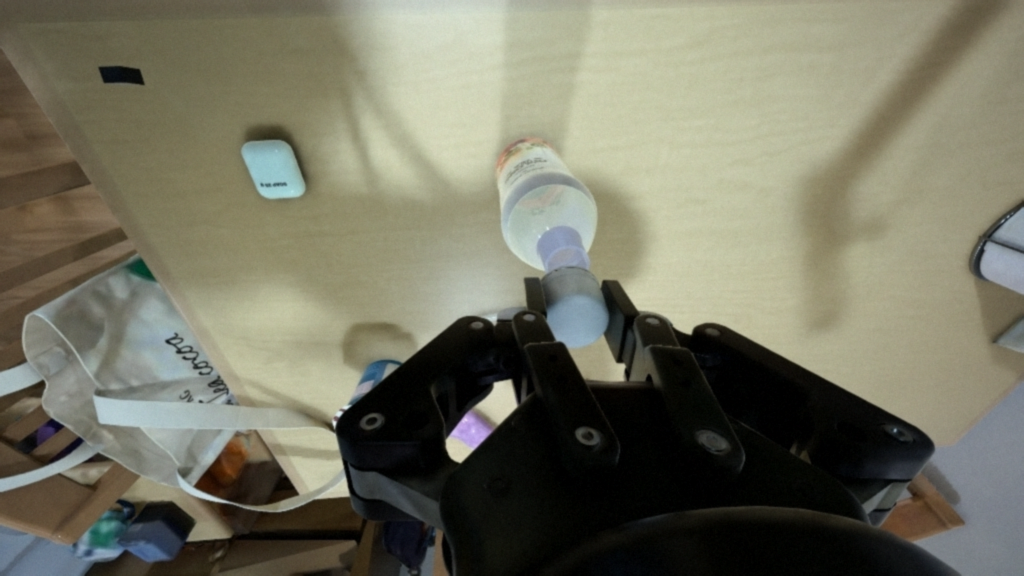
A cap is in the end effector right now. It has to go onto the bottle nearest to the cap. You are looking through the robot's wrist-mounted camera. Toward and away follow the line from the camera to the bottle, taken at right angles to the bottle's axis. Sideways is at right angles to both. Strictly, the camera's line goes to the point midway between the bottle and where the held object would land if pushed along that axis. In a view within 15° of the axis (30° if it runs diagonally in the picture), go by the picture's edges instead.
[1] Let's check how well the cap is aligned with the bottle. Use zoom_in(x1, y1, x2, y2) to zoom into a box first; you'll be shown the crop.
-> zoom_in(480, 230, 620, 370)
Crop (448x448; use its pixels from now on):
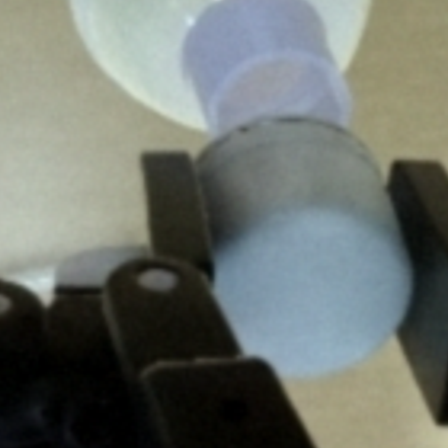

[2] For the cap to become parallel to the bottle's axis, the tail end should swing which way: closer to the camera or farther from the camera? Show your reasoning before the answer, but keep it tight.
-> Leading end at (278, 203)
20 mm back along its center line: (298, 278)
If it were straight, that would be at (308, 283)
The difference has a component of 7.9 px closer to the camera
At about 5.64 px/mm, that's 7.9 / 5.64 = 1.4 mm
Its tail end leans asin(1.4 / 20) = 4° that way, so its leading end points farther from the camera
=> farther
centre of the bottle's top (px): (280, 115)
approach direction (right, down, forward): [-0.07, -0.54, 0.84]
